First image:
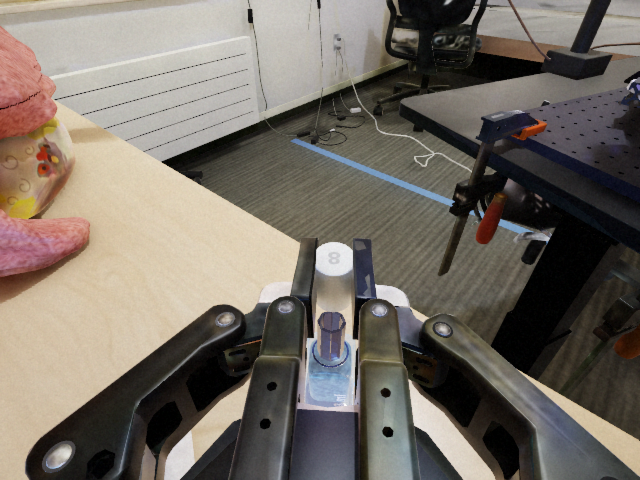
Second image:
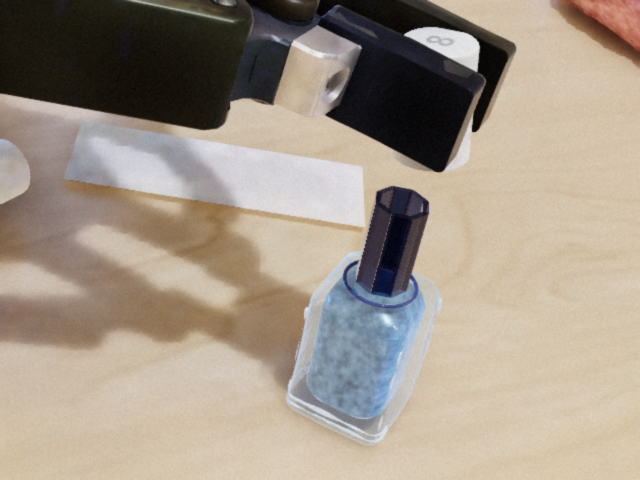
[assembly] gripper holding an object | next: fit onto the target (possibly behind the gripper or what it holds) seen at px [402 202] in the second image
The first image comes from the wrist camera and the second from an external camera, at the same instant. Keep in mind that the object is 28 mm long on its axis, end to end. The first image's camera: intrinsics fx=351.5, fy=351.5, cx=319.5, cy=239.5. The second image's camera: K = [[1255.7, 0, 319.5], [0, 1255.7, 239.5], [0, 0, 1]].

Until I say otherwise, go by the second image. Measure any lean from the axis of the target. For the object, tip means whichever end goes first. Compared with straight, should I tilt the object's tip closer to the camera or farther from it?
Farther from the camera.
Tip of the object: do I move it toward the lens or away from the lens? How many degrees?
Away from the lens, 2.9°
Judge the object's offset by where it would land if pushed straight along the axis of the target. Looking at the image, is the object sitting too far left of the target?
No
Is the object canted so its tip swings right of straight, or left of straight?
Right
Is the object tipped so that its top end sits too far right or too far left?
left
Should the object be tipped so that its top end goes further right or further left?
right
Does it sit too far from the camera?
No.
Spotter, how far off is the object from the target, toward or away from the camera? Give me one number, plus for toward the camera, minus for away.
+1.2 mm
